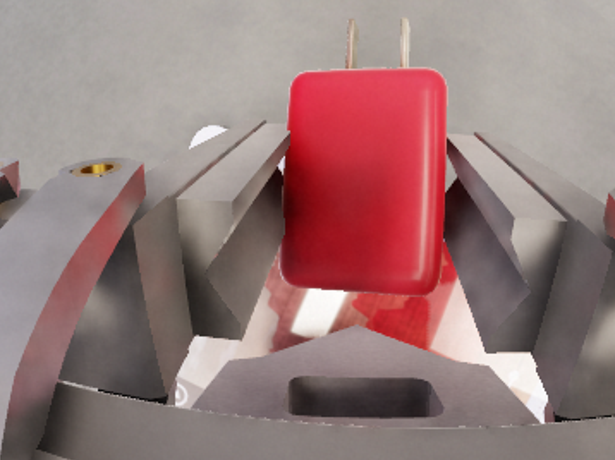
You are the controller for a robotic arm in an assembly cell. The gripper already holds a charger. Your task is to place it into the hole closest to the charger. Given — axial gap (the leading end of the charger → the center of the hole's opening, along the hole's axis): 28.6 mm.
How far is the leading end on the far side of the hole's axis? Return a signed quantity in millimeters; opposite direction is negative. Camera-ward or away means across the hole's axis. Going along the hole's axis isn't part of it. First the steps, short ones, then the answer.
Leading end at [362, 287], hole at [362, 395]
Gap along the axis ≈ 28.6 mm
Pushed straight in, it lands at [358, 401]
Its miss has a component of 5.8 px to the near side
Scale that way ≈ 1.56 px/mm
Offset = 5.8 / 1.56 = 3.7 mm
=> -3.7
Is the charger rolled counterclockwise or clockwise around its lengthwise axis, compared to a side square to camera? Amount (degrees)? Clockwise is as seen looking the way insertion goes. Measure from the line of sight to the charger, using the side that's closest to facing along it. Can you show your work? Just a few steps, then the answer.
Across its leading end, its midline runs from [294, 282] to [435, 292]
Square to the camera, that would run from [290, 284] to [434, 289]
So it's rolled about 11° clockwise
=> Clockwise, 11 degrees
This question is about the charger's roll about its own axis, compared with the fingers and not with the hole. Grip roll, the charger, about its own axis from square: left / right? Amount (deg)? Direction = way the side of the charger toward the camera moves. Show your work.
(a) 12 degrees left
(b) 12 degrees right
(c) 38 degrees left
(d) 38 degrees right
Across its leading end, its midline runs from [294, 282] to [435, 292]
Square in the fingers, that would run from [290, 284] to [434, 289]
So it's rolled about 12° left
=> a
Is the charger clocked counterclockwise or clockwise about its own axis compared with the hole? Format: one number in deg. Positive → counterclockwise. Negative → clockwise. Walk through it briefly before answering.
Across its leading end, its midline runs from [294, 282] to [435, 292]
Matched to the hole, that would run from [290, 284] to [433, 289]
So it's rolled about 13° clockwise
=> -13
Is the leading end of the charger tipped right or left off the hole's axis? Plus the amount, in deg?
Left, 1 degree
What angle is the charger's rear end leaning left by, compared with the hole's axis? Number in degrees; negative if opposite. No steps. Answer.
-1
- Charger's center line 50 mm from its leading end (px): [370, 74]
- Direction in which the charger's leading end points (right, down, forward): [-0.04, 1.00, 0.02]
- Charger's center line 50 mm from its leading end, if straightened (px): [368, 74]
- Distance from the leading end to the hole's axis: 3.8 mm
